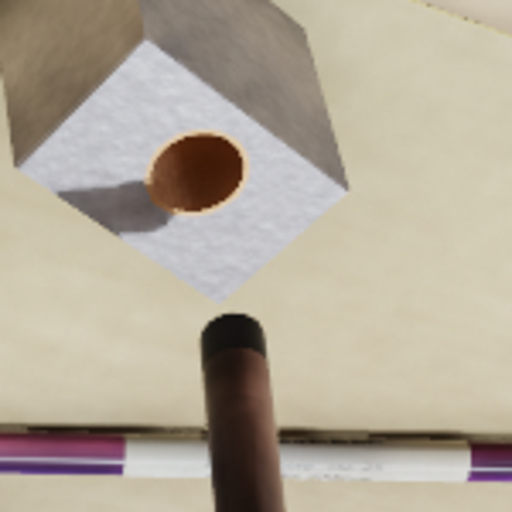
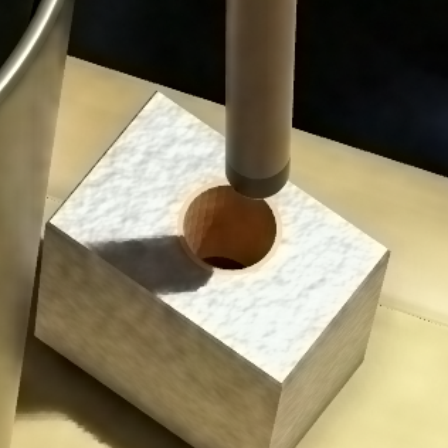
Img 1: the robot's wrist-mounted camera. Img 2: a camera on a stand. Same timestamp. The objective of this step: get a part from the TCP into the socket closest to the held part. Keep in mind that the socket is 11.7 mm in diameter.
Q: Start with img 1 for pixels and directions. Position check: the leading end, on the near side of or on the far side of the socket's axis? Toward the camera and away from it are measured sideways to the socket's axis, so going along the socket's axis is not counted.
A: far side
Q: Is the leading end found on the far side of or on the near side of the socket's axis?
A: far side
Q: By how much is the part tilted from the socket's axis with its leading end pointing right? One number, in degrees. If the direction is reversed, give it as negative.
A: 4
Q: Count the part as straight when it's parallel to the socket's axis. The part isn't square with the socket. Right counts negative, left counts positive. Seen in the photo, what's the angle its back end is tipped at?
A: 4°
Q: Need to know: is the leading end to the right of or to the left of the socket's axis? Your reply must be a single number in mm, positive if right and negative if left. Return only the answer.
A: 0
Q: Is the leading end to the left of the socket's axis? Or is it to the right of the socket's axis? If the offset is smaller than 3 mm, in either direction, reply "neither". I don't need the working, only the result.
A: neither
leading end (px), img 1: [231, 333]
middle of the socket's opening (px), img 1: [197, 173]
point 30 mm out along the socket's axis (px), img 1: [232, 337]
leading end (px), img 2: [257, 172]
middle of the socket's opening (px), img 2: [229, 227]
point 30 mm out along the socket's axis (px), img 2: [248, 121]
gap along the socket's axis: 25 mm
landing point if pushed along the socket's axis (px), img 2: [241, 257]
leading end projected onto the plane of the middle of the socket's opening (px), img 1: [203, 201]
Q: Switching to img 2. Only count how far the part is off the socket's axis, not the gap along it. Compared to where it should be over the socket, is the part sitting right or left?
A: right
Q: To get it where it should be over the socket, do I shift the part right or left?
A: left
